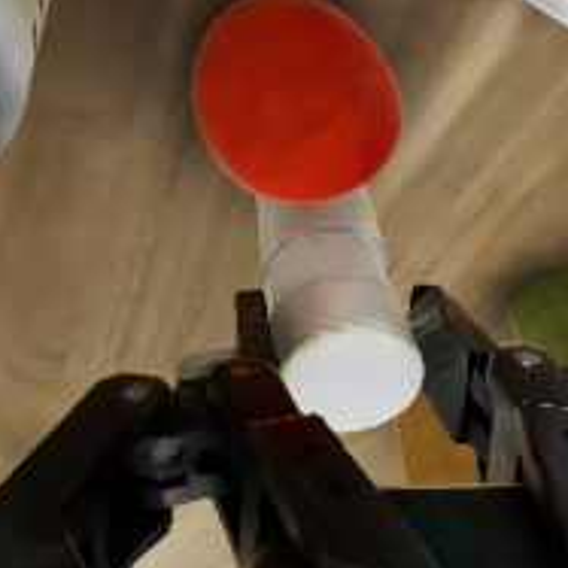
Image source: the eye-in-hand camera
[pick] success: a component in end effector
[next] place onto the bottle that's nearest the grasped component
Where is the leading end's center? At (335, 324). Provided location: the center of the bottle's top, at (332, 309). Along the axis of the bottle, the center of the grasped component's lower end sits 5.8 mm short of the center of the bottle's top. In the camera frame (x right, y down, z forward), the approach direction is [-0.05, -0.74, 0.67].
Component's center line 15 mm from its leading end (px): (347, 369)
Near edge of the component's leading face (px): (325, 271)
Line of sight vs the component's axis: 43°
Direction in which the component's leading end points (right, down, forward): [-0.05, -0.57, 0.82]
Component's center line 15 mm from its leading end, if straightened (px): (345, 379)
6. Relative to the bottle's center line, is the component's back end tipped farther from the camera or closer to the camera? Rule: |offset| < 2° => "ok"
Closer
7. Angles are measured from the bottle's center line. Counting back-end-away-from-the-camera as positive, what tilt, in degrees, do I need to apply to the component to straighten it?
13 degrees
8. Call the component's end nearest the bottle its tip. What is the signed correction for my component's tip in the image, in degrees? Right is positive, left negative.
3°
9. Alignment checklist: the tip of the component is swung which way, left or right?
left
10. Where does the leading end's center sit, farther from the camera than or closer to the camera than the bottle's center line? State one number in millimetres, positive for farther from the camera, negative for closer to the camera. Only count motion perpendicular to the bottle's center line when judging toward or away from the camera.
-2
